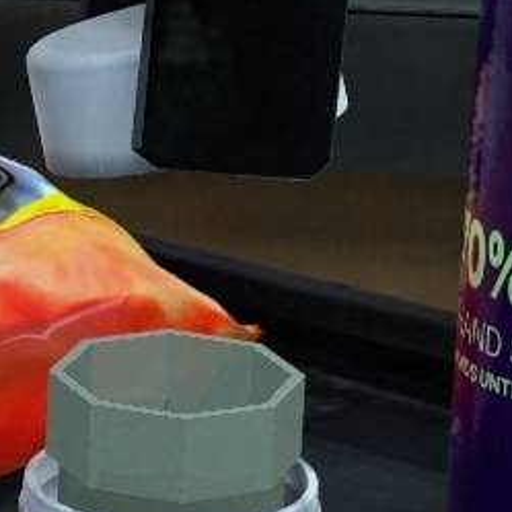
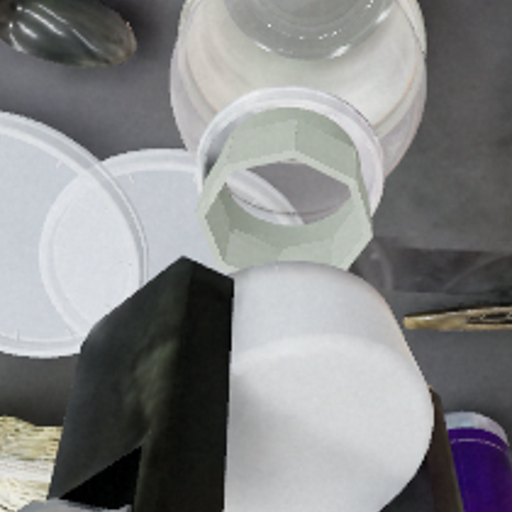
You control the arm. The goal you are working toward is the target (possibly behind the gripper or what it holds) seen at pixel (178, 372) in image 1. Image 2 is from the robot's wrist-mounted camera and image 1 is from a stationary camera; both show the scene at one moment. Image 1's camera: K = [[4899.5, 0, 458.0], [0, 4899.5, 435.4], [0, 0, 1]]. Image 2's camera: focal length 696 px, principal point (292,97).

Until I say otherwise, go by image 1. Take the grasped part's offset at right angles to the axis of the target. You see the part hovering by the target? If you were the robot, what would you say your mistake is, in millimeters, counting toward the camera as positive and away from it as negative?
-1.3 mm

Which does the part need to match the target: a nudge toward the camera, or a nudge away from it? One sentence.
It needs a nudge toward the camera.

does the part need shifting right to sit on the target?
no

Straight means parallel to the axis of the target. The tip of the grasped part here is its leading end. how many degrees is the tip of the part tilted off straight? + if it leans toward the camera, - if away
+7°

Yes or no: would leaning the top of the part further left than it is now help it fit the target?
no
